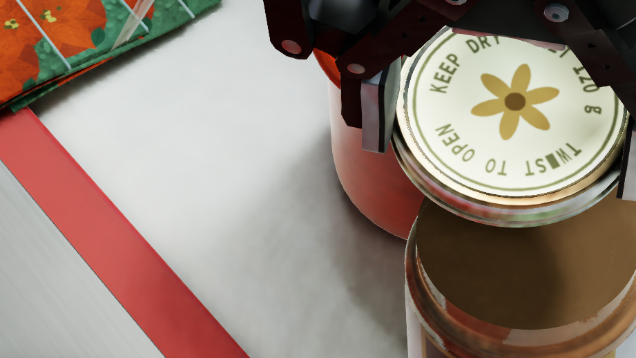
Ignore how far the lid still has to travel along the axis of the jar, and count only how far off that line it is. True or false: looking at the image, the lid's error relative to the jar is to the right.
False
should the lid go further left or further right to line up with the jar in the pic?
further right
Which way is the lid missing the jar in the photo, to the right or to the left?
It's missing it to the left.
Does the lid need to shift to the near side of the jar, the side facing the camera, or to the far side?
near
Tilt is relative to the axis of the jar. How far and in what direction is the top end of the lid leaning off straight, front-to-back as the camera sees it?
4° toward the camera
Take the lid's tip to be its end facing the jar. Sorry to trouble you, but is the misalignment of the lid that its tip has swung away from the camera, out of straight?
Yes
